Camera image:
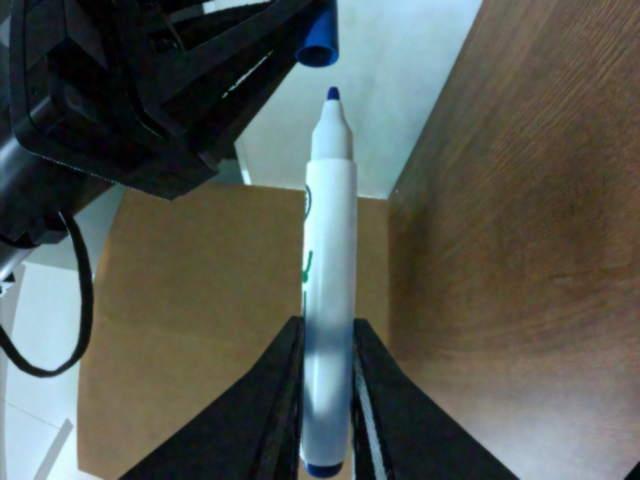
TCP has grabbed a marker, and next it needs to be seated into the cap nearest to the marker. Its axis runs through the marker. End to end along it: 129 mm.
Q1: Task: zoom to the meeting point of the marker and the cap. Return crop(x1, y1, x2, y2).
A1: crop(240, 0, 390, 150)
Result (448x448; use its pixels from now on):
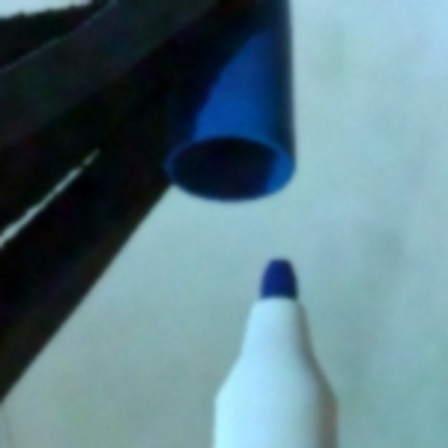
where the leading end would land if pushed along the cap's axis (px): [279, 162]
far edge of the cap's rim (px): [230, 198]
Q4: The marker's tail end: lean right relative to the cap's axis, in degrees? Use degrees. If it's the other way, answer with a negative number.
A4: -0.7
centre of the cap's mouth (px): [229, 169]
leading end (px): [279, 259]
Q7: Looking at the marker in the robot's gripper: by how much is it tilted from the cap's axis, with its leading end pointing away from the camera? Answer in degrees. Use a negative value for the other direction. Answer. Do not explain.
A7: +0.9
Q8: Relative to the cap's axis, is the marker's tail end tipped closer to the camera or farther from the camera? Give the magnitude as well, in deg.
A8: 0.9° closer
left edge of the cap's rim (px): [171, 169]
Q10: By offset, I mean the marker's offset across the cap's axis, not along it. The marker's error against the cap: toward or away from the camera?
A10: Toward
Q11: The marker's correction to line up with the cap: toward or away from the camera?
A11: Away
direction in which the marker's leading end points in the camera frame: [0.03, -1.00, 0.05]
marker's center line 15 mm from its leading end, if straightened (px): [279, 381]
